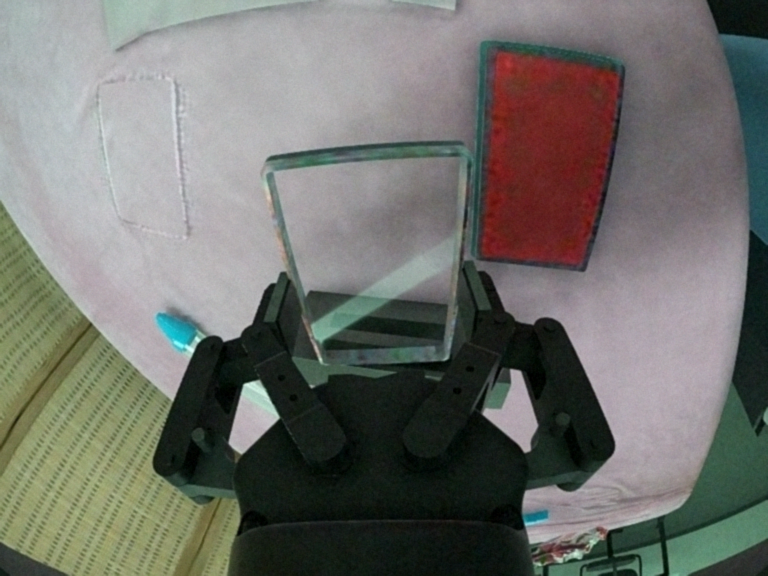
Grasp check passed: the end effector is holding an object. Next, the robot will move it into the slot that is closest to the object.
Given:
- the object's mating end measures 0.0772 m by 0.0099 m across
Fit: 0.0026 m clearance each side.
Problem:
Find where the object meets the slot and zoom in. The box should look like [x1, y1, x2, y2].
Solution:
[180, 70, 550, 440]
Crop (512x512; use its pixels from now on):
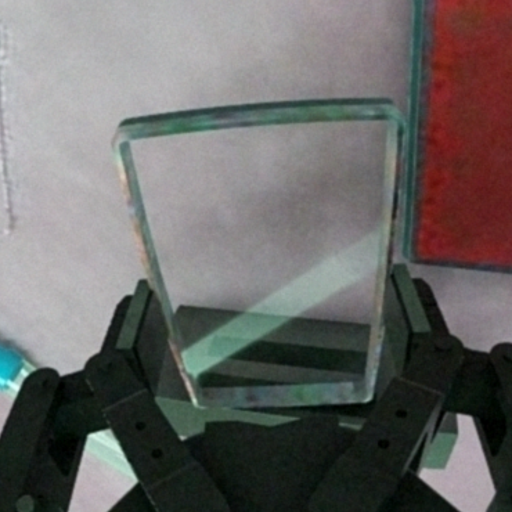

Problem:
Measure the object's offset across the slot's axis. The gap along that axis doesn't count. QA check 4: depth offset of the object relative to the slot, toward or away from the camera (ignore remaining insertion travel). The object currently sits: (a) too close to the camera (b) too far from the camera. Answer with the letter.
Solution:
a

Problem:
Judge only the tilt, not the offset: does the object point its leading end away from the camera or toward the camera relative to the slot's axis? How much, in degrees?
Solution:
Away, 7 degrees

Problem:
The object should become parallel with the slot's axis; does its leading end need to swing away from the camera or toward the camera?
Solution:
Toward

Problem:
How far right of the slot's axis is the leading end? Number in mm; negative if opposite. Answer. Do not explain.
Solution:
-0.3

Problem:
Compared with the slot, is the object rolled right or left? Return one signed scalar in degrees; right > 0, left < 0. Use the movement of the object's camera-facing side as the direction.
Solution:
12
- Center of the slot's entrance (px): [283, 394]
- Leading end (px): [282, 397]
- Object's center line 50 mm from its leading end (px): [279, 319]
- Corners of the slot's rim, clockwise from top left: [199, 370], [377, 392], [375, 419], [188, 394]
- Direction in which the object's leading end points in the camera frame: [0.02, 0.71, 0.71]
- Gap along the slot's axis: 2.1 mm
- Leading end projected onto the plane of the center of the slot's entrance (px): [282, 401]
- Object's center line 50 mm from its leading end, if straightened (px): [279, 306]
